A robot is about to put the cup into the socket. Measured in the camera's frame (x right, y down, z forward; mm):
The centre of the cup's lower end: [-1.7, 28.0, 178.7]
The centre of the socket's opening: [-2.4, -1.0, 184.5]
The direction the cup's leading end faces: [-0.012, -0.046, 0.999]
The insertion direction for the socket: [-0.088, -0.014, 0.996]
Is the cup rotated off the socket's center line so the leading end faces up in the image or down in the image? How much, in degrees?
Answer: Up, 2°

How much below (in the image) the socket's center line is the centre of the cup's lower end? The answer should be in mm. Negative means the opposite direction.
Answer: 29.0

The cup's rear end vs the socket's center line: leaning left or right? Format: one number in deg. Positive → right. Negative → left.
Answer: -4
